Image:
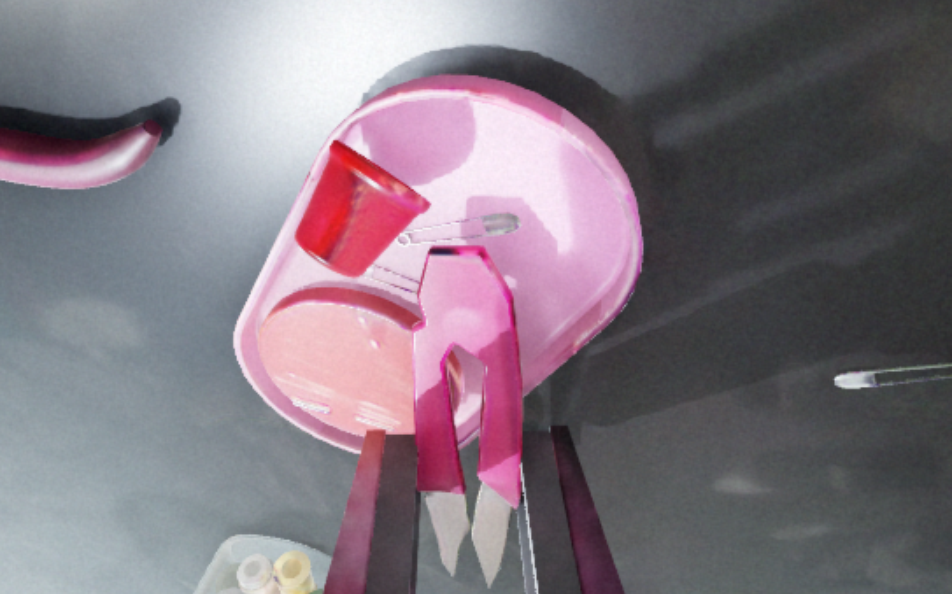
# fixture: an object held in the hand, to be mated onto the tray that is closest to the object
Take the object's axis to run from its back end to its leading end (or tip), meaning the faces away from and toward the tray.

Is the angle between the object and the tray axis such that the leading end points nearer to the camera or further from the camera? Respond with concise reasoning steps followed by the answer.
Leading end at (470, 434)
10 mm back along its center line: (460, 468)
If it were straight, that would be at (458, 474)
The difference has a component of 5.4 px nearer to the camera
At about 2.49 px/mm, that's 5.4 / 2.49 = 2.2 mm
Its back end leans asin(2.2 / 10) = 13° that way, so its leading end points further from the camera
=> further
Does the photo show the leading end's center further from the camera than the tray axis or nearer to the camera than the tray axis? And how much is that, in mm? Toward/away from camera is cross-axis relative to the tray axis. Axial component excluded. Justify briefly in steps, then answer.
Leading end at (470, 434), tray at (405, 323)
Gap along the axis ≈ 11.8 mm
Pushed straight on, it lands at (483, 393)
Its miss has a component of 38.4 px further from the camera
Scale that way ≈ 2.72 px/mm
Offset = 38.4 / 2.72 = 14.1 mm
=> further, 14.1 mm
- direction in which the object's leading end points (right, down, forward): [0.18, -0.47, 0.87]
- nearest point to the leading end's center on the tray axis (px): (387, 364)
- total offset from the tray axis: 26.1 mm
